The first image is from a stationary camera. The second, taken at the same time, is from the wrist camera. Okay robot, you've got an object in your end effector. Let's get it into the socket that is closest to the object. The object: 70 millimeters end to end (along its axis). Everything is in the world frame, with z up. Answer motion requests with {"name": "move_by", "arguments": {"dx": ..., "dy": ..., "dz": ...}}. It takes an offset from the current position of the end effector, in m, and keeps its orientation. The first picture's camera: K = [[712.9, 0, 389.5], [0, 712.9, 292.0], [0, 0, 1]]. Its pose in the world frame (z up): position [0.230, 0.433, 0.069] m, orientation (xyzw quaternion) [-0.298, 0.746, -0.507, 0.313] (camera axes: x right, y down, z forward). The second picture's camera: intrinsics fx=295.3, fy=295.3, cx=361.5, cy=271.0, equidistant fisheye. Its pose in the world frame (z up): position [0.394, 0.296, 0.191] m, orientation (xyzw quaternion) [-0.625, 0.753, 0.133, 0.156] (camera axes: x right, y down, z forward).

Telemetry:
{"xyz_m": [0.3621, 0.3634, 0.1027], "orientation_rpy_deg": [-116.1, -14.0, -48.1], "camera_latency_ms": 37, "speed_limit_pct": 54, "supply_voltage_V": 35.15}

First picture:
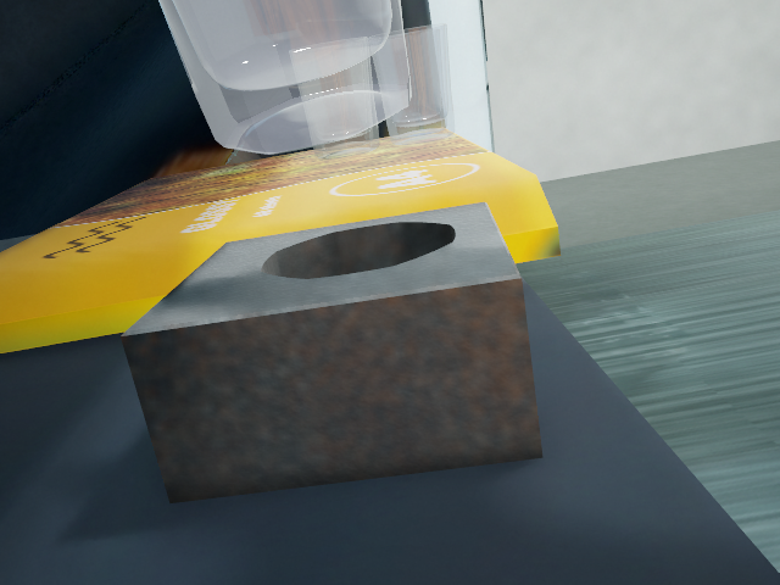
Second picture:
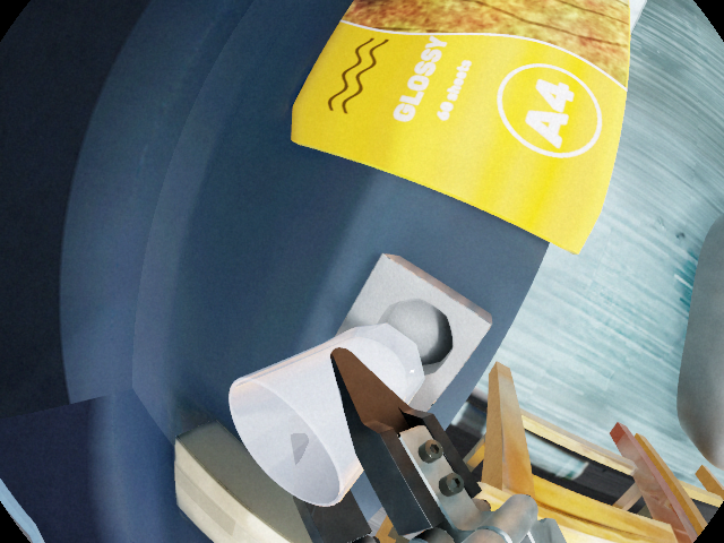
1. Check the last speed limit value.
54%
